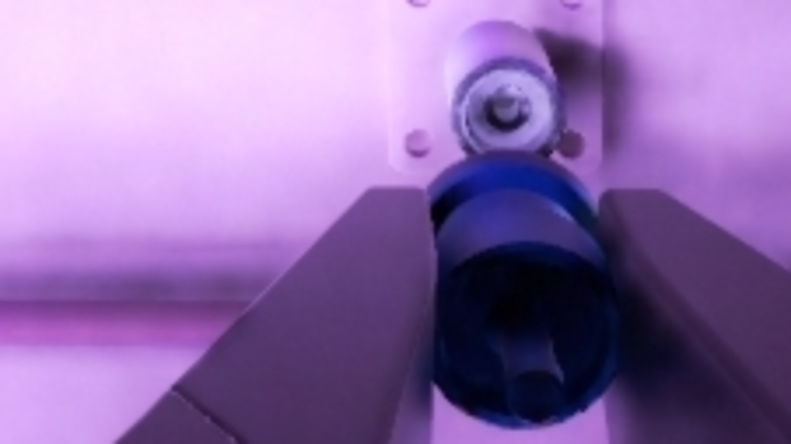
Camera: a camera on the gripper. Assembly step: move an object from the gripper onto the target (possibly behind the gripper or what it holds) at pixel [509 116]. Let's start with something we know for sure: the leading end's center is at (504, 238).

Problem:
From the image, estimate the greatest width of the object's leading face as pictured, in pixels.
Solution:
196
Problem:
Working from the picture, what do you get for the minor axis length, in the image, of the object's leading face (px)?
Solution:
181
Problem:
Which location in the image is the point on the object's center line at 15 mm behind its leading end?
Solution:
(525, 341)
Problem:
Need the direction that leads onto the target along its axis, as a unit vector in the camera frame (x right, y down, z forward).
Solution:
[0.02, -0.12, 0.99]
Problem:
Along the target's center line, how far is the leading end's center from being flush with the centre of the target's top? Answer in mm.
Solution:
2.5 mm
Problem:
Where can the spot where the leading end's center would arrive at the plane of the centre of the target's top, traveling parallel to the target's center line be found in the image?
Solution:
(502, 226)
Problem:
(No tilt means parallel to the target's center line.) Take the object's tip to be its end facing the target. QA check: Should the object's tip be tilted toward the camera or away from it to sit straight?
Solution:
The tip should be tilted 6° away from the camera.
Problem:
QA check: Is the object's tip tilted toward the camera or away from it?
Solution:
The tip is tilted 6° toward the camera.
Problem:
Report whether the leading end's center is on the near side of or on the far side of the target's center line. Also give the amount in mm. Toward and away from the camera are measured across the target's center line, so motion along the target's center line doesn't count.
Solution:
7.8 mm to the far side
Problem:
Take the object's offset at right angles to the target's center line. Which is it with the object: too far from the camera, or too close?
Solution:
Too far from the camera, 7.8 mm.
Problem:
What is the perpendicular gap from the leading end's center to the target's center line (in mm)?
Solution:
8.2
